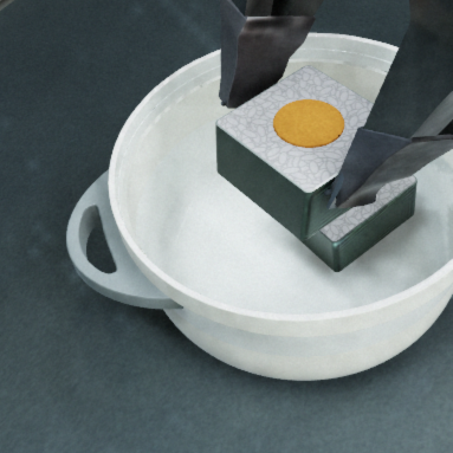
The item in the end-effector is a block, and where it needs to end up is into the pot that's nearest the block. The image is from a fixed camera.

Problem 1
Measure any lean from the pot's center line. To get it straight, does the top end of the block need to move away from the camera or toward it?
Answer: Toward
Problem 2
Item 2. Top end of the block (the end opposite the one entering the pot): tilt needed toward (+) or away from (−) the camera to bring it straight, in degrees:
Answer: 3°
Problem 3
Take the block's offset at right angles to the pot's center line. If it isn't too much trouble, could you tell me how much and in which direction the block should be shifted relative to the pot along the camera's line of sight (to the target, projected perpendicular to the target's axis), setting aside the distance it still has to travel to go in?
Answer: 11.2 mm away from the camera
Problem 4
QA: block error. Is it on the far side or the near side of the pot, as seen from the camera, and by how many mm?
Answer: Near side, 11.2 mm
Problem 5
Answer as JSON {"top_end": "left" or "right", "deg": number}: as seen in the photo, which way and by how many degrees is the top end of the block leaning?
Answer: {"top_end": "right", "deg": 5}
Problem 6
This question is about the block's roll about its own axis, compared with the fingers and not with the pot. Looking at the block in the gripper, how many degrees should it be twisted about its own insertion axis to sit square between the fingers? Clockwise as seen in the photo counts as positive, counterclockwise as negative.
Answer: 8°
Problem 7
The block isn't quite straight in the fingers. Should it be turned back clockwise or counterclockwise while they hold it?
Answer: It should be turned back clockwise, 8 degrees.
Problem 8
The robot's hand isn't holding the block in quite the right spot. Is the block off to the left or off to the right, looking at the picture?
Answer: It's off to the right.
